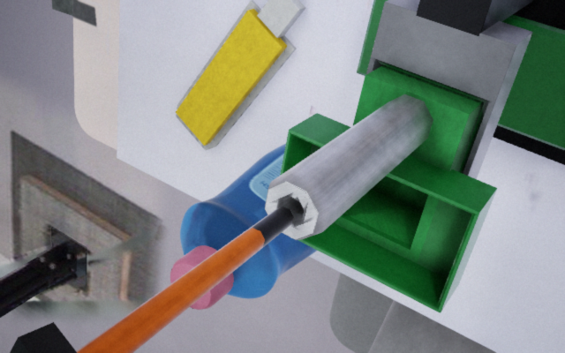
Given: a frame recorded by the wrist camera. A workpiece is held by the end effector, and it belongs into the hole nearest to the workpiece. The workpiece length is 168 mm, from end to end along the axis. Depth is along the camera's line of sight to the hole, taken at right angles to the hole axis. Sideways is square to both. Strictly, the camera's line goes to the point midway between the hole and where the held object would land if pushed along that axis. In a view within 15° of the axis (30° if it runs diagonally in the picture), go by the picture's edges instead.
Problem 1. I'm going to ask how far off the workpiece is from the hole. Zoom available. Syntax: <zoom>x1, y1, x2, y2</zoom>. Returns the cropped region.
<zoom>230, 170, 330, 270</zoom>
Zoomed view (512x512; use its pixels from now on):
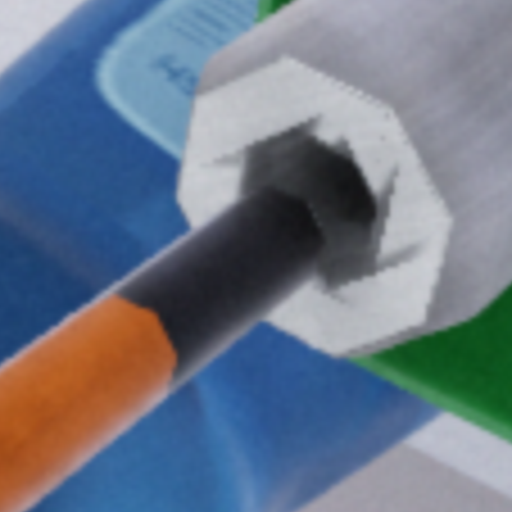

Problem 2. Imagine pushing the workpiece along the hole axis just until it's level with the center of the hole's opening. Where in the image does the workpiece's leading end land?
x=307, y=212

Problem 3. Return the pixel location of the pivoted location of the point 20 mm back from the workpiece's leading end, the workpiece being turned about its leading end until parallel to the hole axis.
x=126, y=353

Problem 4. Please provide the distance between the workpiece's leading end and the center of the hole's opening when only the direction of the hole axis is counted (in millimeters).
2 mm

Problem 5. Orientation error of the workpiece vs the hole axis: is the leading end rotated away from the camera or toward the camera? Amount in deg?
away, 13 degrees

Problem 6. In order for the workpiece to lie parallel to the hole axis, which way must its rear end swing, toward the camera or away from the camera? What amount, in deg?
away, 13 degrees

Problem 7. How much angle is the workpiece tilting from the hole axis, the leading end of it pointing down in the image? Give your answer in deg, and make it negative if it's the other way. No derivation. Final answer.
0

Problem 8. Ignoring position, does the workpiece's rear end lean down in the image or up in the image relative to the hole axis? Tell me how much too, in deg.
0 degrees

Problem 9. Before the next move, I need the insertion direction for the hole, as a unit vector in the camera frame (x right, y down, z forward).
[0.53, -0.36, 0.77]

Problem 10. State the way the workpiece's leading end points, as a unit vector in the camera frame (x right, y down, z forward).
[0.38, -0.23, 0.90]

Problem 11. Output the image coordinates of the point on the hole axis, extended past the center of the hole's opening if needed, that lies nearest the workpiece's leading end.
x=291, y=223

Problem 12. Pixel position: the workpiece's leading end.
x=289, y=226

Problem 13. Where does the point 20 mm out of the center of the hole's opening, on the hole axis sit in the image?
x=148, y=335

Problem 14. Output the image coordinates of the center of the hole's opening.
x=309, y=209

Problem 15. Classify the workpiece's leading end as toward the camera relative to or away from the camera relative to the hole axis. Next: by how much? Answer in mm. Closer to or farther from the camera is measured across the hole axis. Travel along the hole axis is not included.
0 mm
